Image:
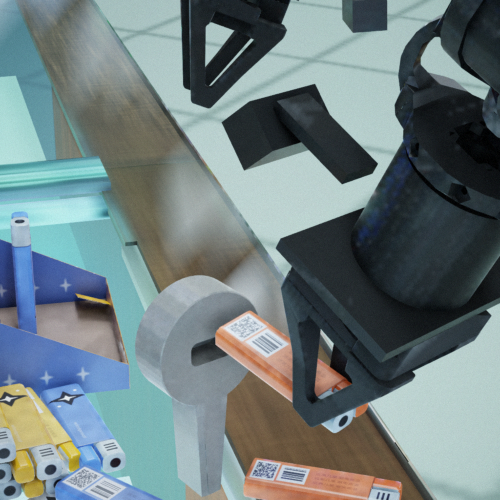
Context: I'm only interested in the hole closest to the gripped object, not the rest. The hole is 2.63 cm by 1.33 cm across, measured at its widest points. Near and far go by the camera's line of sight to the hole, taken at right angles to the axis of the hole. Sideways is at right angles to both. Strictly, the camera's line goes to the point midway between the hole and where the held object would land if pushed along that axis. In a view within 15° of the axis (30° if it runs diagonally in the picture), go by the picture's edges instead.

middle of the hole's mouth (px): (212, 349)
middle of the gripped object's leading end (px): (233, 327)
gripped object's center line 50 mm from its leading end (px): (303, 379)
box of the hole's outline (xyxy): [191, 330, 233, 368]
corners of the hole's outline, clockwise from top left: (191, 345), (233, 330), (232, 353), (191, 368)
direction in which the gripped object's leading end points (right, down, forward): [-0.68, -0.46, 0.58]
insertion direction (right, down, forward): [-0.61, -0.33, 0.72]
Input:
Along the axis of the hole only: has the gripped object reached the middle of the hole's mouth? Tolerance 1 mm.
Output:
no
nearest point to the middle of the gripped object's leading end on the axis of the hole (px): (228, 360)
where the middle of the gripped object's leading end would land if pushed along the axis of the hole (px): (217, 317)
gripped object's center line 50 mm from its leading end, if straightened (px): (296, 367)
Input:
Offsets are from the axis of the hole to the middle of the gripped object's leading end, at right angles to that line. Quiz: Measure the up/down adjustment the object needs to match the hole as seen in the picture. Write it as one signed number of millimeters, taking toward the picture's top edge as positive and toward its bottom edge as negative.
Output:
-15.0 mm
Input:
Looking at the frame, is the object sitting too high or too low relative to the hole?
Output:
Too high
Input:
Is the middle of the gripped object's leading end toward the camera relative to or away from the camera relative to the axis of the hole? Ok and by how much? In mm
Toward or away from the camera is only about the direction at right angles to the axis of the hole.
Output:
toward, 9.6 mm
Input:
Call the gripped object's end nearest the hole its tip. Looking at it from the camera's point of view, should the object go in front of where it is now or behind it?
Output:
behind
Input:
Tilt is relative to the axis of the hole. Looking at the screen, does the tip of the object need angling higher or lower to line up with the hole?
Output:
Lower
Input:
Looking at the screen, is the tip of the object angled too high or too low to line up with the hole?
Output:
Too high
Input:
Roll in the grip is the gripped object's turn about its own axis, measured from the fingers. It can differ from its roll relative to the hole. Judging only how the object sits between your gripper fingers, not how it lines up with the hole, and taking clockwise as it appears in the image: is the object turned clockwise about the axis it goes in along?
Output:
No
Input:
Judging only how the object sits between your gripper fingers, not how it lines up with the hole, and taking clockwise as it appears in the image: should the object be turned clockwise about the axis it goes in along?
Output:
Yes
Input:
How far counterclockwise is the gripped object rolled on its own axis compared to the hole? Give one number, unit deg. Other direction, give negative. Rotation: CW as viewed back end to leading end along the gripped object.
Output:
8
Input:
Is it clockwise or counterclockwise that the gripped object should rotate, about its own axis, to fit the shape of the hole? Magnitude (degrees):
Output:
clockwise, 8°
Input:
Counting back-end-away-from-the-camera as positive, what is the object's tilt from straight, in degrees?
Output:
11 degrees
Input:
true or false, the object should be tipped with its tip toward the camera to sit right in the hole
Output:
false
